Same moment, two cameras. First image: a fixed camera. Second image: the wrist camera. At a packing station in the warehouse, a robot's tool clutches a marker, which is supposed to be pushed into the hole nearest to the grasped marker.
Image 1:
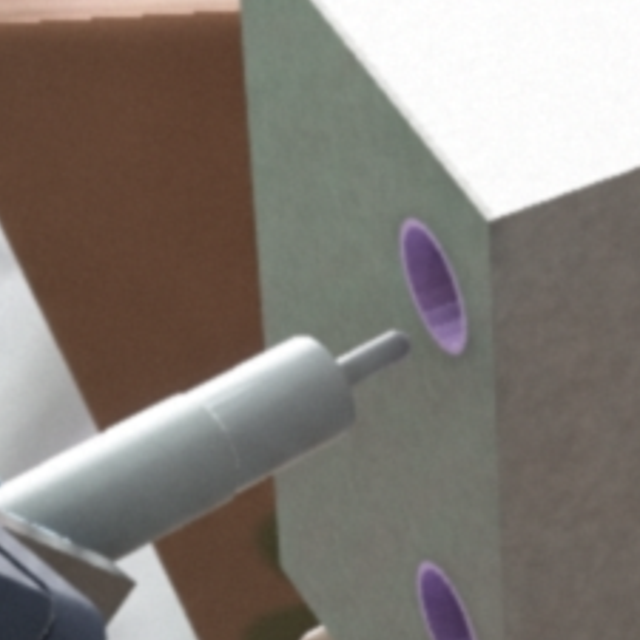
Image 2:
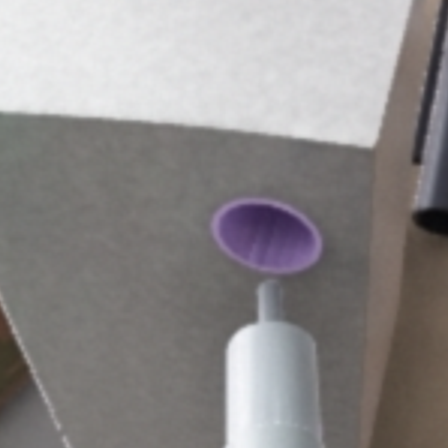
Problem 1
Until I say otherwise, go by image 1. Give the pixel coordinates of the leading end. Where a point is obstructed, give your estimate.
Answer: (406, 340)
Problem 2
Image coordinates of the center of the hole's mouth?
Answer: (433, 286)
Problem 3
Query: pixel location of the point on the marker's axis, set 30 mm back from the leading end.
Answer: (124, 490)
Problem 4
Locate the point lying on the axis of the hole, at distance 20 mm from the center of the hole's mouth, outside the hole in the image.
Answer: (213, 366)
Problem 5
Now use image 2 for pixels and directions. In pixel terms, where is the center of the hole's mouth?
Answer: (266, 237)
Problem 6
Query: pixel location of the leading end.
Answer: (270, 282)
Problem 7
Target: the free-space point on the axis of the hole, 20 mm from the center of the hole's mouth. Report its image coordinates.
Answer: (218, 392)
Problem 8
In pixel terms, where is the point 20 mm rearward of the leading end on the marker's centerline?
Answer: (274, 434)
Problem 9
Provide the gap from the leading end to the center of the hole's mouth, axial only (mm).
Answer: 3.0 mm
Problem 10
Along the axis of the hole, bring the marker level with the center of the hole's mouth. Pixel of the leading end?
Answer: (276, 261)
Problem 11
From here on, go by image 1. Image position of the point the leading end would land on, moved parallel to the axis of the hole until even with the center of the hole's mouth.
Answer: (439, 328)
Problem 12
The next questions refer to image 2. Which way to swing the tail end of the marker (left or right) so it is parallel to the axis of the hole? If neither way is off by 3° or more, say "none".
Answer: left
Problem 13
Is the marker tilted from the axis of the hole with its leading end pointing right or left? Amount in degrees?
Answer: left, 13°
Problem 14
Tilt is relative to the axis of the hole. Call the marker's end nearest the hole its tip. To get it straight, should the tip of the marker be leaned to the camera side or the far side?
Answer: Lean it 9° to the camera side.
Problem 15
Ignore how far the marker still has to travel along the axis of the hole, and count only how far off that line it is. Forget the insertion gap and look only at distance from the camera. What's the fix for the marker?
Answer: Move it toward the camera.
